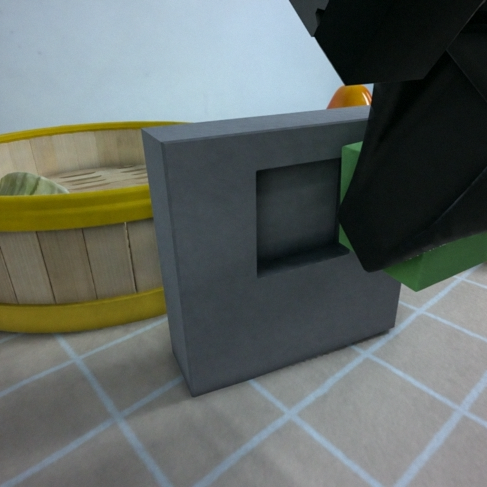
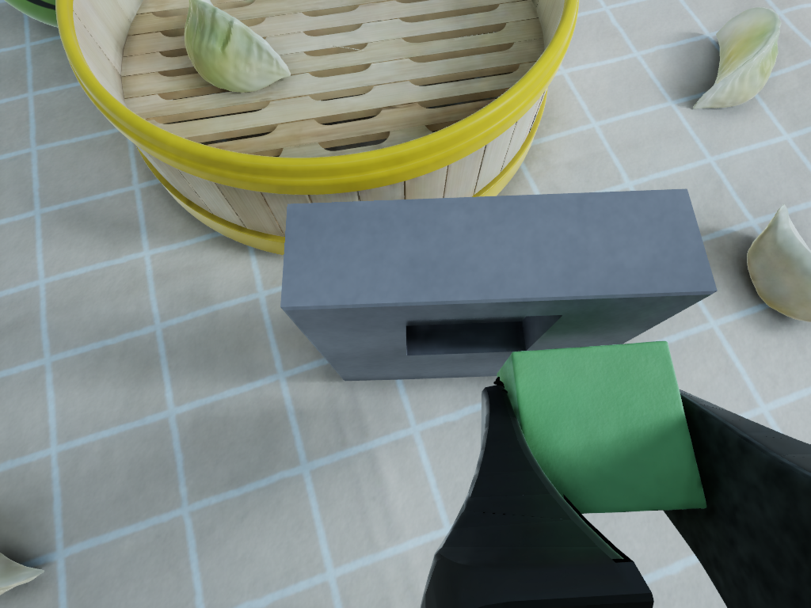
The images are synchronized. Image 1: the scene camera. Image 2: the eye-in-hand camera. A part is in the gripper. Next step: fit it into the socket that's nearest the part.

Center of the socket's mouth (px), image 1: (307,217)
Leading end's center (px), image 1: (381,184)
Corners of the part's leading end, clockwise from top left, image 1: (340,146), (425,123), (414,215), (338,242)
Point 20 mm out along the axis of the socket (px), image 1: (343,238)
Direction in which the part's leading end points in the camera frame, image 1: [-0.43, -0.41, 0.80]
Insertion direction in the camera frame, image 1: [-0.41, -0.38, 0.83]
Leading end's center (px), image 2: (569,358)
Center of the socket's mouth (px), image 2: (473,338)
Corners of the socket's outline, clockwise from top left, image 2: (404,320), (563,314), (525,351), (406,355)
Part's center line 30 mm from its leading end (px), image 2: (590,482)
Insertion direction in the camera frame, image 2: [-0.03, -0.94, 0.34]
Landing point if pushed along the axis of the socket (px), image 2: (563,324)
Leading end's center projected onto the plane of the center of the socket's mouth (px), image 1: (362,177)

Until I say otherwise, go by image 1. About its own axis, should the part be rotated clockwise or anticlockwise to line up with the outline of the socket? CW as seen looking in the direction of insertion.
Clockwise

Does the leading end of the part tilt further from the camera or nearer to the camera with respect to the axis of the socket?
Nearer

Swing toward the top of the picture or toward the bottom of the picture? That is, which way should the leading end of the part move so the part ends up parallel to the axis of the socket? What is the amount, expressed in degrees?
Down, 1 degree

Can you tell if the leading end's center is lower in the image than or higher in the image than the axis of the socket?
Higher

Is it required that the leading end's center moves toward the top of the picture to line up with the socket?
No

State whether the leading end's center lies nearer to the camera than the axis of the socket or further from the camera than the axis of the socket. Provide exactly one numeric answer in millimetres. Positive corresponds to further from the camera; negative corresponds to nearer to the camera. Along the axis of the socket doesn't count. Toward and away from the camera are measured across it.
14.6
